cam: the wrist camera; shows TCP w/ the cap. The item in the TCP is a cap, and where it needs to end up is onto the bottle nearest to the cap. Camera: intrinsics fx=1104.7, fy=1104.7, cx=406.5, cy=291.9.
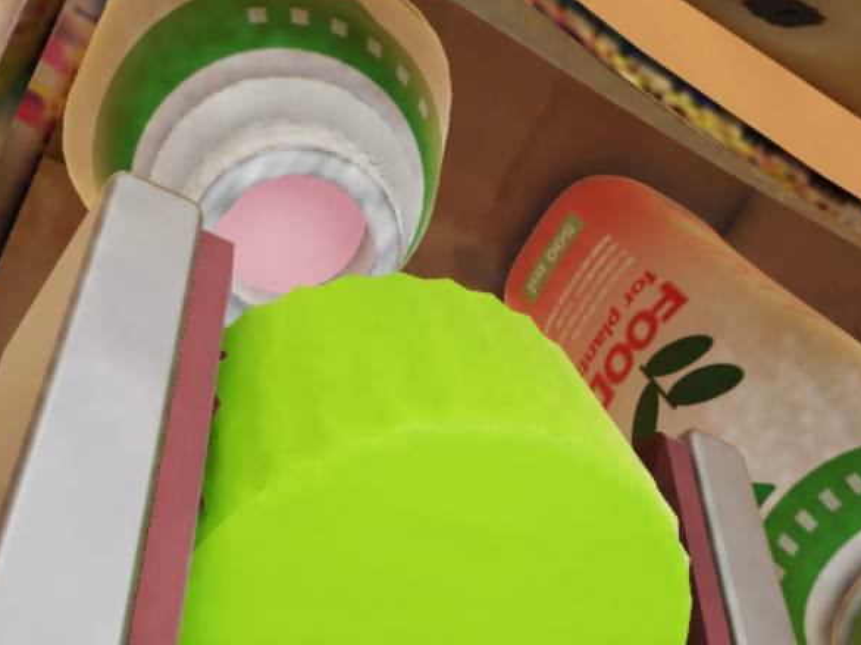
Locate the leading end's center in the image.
(367, 495)
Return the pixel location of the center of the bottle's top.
(294, 251)
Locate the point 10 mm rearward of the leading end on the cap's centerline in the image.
(401, 596)
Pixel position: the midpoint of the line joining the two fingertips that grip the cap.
(395, 408)
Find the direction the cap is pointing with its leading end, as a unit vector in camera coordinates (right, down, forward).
[-0.23, -0.41, 0.88]
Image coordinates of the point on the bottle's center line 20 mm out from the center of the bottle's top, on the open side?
(312, 322)
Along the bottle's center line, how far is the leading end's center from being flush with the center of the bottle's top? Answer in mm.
60.0 mm
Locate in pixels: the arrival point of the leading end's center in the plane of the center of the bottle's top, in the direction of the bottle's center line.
(288, 205)
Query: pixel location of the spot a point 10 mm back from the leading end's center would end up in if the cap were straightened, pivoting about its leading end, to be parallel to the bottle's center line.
(393, 593)
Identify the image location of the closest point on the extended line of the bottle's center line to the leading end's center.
(374, 567)
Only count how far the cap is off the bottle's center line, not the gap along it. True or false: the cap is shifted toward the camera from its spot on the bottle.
True
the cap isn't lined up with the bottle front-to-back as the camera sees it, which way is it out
forward, toward the camera
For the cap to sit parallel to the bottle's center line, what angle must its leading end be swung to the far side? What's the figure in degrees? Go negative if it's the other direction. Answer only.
2.1
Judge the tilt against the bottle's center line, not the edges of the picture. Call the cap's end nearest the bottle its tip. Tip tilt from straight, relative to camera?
2.1° toward the camera.
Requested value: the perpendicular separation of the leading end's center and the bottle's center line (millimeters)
5.7
